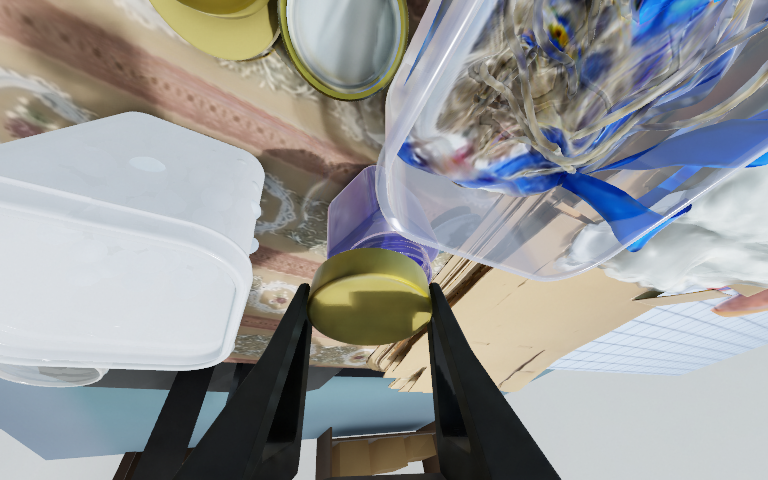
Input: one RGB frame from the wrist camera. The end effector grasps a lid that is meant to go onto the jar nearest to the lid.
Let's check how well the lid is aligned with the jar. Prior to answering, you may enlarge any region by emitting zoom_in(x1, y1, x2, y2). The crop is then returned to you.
zoom_in(250, 90, 550, 390)
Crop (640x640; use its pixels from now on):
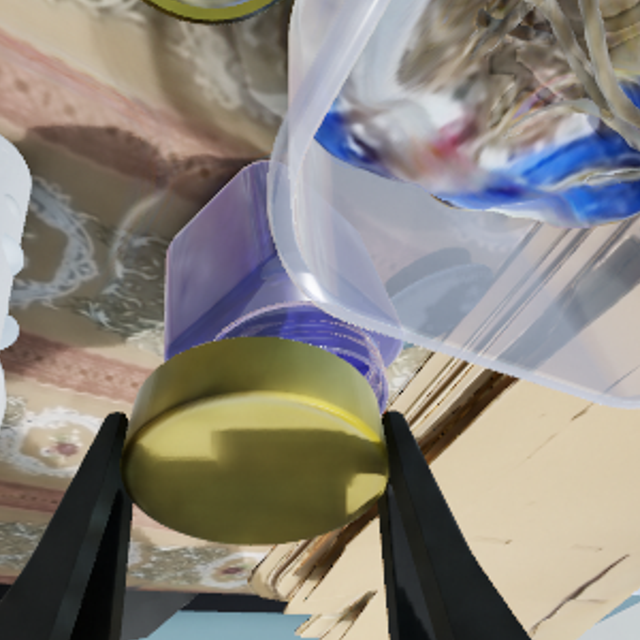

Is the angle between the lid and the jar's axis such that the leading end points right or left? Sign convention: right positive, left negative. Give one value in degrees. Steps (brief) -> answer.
Leading end at (257, 425)
10 mm back along its center line: (256, 461)
If it were straight, that would be at (262, 462)
The difference has a component of 5.4 px left
At about 4.55 px/mm, that's 5.4 / 4.55 = 1.2 mm
Its back end leans asin(1.2 / 10) = 7° that way, so its leading end points right
Final answer: +7

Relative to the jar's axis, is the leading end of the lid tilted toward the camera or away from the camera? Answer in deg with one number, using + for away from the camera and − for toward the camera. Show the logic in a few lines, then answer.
Leading end at (257, 425)
10 mm back along its center line: (256, 461)
If it were straight, that would be at (262, 462)
The difference has a component of 1.0 px toward the camera
At about 2.53 px/mm, that's 1.0 / 2.53 = 0.4 mm
Its back end leans asin(0.4 / 10) = 2° that way, so its leading end points away from the camera
Final answer: +2

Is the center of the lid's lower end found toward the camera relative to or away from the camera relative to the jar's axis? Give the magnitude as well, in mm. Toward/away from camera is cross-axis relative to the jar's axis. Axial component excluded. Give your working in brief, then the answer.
Leading end at (257, 425), jar at (300, 411)
Gap along the axis ≈ 16.5 mm
Pushed straight on, it lands at (250, 373)
Its miss has a component of 46.6 px toward the camera
Scale that way ≈ 2.37 px/mm
Offset = 46.6 / 2.37 = 19.7 mm
Final answer: Toward, 19.7 mm

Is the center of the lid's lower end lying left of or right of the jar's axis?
Left

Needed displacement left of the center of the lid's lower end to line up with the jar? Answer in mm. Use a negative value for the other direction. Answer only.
-11.5
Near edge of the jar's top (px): (291, 348)
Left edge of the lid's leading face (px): (137, 436)
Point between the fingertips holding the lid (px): (256, 420)
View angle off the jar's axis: 53°
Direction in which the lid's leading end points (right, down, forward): [-0.03, -0.65, 0.76]
